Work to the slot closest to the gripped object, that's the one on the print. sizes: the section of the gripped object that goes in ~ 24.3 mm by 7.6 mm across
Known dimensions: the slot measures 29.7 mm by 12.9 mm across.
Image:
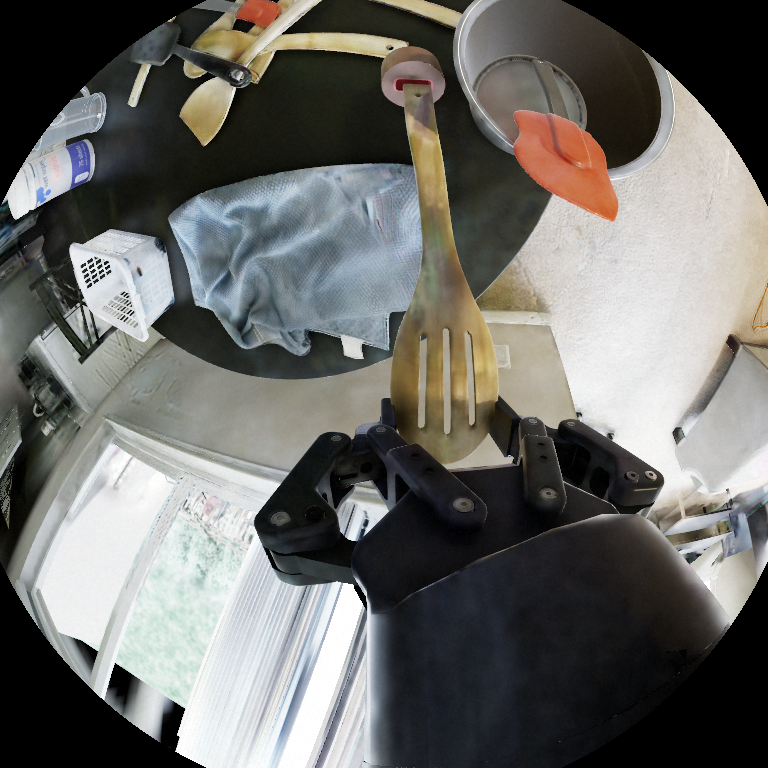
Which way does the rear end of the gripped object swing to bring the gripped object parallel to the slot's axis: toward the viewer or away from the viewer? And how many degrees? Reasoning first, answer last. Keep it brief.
If it were straight, the gripped object would be seen about 28° from end-on
It's seen about 32° from end-on
Its rear end leans 32 - 28 = 4° away from the viewer, so its leading end points toward the viewer
Answer: Toward, 4°
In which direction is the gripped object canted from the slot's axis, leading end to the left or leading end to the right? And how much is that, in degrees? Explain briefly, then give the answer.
Leading end at (416, 86)
50 mm back along its center line: (422, 117)
If it were straight, that would be at (421, 114)
The difference has a component of 0.4 px to the right
At about 1.36 px/mm, that's 0.4 / 1.36 = 0.3 mm
Its rear end leans asin(0.3 / 50) = 0° that way
Answer: 0°
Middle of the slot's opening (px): (413, 85)
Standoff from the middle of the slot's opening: 2.1 mm
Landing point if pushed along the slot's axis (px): (416, 85)
